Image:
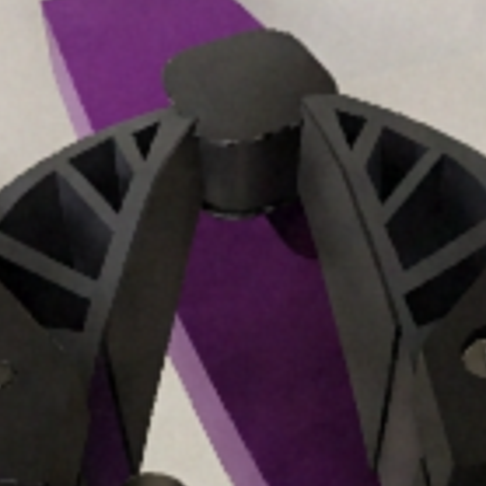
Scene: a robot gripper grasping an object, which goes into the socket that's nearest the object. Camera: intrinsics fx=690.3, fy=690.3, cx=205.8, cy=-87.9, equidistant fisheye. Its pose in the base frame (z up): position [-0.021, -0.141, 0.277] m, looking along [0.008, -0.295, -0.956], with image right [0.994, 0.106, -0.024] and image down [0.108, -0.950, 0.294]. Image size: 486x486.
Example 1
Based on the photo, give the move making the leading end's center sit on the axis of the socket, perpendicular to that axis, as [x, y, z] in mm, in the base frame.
[17.1, 3.0, -13.9]
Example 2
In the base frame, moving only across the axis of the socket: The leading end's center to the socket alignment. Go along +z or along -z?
-z
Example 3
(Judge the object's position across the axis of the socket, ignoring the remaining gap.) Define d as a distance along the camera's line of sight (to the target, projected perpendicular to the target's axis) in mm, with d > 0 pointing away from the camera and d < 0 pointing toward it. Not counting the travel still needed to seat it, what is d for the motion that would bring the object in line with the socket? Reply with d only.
15.2
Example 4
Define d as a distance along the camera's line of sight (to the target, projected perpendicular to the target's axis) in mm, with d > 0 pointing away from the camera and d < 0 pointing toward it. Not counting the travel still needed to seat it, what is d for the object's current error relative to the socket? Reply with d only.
-15.2
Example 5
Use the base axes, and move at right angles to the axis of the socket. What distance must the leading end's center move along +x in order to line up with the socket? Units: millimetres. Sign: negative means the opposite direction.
17.1
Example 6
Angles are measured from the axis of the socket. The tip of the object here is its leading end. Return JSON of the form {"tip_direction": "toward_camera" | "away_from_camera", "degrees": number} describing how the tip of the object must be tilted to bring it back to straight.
{"tip_direction": "toward_camera", "degrees": 9}
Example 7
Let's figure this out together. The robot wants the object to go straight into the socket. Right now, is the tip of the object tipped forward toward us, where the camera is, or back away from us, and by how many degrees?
Back away from us, 9 degrees.
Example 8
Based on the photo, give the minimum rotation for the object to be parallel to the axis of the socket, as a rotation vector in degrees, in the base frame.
[-9, -2, 0]
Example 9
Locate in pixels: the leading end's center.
(251, 162)
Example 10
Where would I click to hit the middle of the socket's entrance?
(329, 210)
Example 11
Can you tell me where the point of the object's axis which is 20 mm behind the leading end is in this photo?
(248, 84)
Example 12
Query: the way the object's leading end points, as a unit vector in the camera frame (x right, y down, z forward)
[0.07, 0.90, 0.44]
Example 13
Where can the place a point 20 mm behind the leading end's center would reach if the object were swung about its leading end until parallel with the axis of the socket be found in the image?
(246, 73)
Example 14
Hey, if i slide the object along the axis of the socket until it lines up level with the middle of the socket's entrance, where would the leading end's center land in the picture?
(255, 258)
